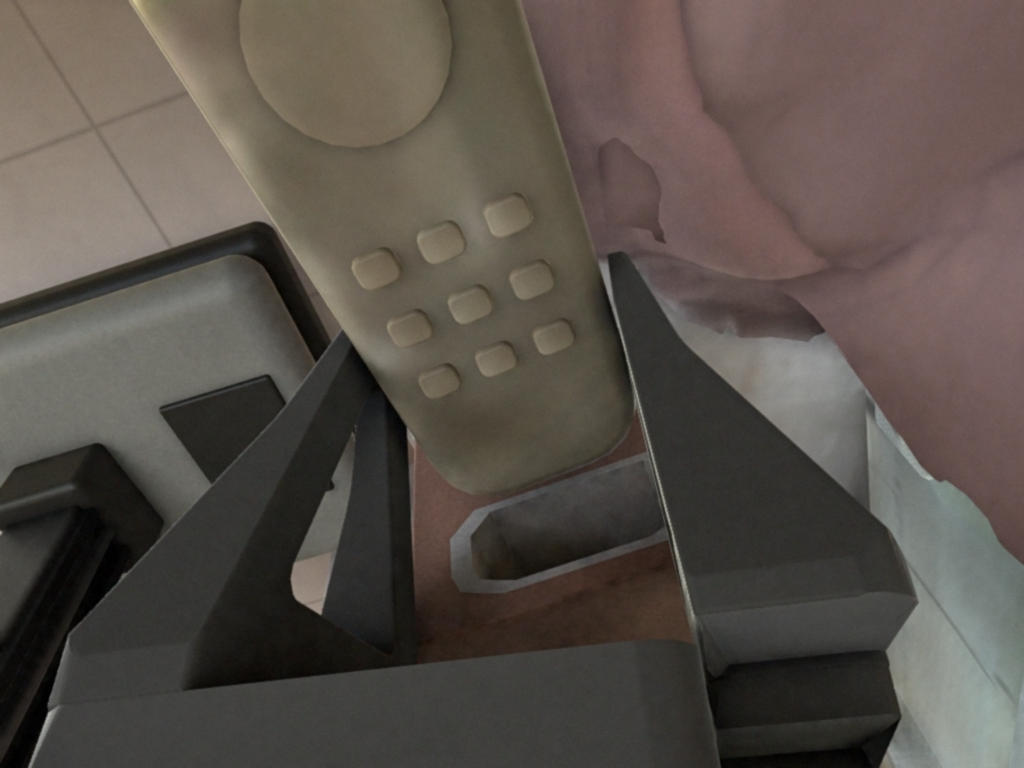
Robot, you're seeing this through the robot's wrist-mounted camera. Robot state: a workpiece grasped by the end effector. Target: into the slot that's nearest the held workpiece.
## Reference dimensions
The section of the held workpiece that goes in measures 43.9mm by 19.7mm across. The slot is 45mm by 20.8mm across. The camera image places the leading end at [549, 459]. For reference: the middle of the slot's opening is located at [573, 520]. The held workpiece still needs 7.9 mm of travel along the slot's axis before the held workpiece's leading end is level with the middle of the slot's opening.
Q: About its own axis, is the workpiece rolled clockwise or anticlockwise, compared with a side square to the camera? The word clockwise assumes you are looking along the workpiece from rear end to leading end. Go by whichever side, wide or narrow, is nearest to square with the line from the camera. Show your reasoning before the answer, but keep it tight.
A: Across its leading end, its midline runs from [488, 482] to [611, 436]
Square to the camera, that would run from [490, 487] to [608, 432]
So it's rolled about 6° clockwise
So: Clockwise
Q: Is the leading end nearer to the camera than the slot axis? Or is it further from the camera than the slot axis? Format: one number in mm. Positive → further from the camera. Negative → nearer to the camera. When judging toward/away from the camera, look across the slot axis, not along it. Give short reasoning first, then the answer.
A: Leading end at [549, 459], slot at [573, 520]
Gap along the axis ≈ 7.9 mm
Pushed straight in, it lands at [560, 485]
Its miss has a component of 36.9 px further from the camera
Scale that way ≈ 3.32 px/mm
Offset = 36.9 / 3.32 = 11.1 mm
So: 11.1
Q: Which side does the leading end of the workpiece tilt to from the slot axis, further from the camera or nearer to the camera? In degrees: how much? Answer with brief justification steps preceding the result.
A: If it were straight, the workpiece would be seen about 50° from end-on
It's seen about 45° from end-on
Its rear end leans 50 - 45 = 5° nearer to the camera, so its leading end points further from the camera
So: Further, 5 deg
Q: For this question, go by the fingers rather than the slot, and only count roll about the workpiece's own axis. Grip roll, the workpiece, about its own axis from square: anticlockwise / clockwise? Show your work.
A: Across its leading end, its midline runs from [488, 482] to [611, 436]
Square in the fingers, that would run from [488, 473] to [613, 445]
So it's rolled about 11° anticlockwise
So: Anticlockwise
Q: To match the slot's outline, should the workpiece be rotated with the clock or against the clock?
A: with
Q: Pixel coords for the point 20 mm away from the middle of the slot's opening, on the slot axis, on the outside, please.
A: [542, 450]
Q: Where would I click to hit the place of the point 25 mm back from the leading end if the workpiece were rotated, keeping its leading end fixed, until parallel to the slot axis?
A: [509, 368]
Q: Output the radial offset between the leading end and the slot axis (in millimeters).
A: 11.2 mm
